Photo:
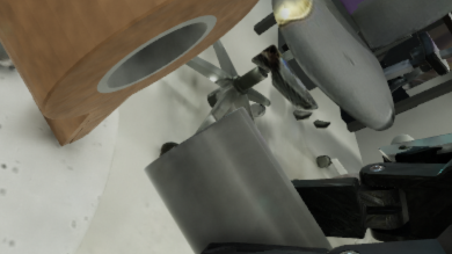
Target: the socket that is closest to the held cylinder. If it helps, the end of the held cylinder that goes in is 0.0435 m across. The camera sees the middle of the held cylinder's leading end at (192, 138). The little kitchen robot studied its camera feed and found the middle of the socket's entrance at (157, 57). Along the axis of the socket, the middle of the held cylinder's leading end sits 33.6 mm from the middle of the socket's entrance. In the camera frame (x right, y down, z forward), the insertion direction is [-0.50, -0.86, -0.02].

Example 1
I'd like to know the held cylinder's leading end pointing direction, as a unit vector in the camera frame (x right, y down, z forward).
[-0.53, -0.85, 0.03]
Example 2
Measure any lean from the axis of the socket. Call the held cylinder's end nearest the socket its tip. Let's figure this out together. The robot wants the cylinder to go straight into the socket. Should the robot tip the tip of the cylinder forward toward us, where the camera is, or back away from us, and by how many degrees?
Forward toward us, 3 degrees.
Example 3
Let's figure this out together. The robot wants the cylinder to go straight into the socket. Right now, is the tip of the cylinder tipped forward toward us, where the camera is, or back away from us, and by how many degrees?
Back away from us, 3 degrees.
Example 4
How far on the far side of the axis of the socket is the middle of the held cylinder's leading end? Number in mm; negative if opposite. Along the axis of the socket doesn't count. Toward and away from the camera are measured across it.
-6.2
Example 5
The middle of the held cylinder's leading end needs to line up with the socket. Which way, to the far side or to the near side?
Far side
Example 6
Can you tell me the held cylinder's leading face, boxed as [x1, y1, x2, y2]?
[142, 106, 243, 168]
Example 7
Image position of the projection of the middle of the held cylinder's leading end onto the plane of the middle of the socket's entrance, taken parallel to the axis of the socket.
(146, 59)
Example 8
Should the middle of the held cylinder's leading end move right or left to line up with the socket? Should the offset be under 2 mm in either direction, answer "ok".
Right
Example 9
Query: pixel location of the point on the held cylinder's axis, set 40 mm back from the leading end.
(249, 230)
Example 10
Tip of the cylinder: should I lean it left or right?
Right.
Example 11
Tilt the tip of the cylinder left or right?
Right
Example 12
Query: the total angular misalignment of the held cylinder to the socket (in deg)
3 deg
